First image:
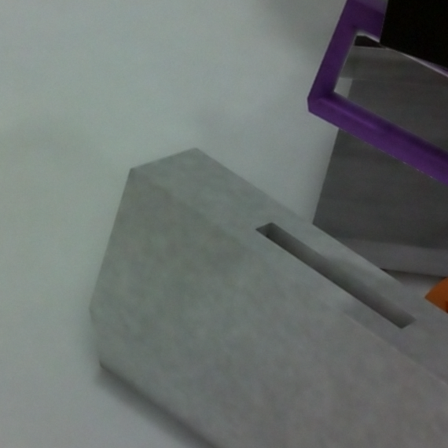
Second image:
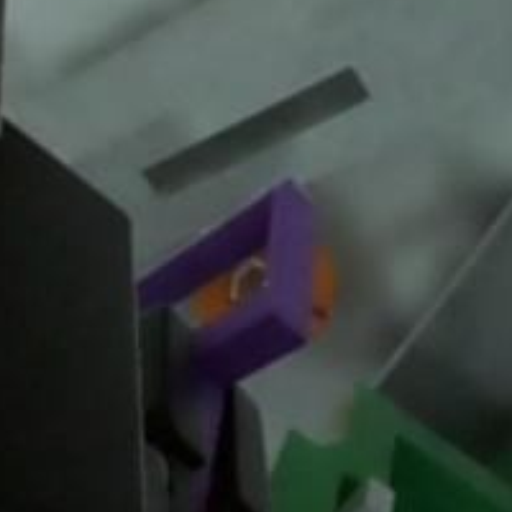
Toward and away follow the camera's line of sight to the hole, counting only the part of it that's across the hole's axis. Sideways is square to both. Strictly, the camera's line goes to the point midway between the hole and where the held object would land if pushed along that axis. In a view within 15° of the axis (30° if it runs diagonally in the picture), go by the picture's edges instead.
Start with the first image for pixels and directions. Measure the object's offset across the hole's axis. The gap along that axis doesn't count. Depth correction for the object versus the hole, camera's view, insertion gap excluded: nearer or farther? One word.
farther
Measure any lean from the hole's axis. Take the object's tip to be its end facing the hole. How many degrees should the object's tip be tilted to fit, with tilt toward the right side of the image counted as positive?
2°
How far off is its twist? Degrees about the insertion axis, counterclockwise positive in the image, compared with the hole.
+11
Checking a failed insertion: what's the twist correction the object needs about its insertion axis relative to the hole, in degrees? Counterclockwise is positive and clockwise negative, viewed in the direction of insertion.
-11°
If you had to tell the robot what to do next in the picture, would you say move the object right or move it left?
I'd say move it left.
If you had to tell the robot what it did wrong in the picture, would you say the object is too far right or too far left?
I'd say it's too far right.
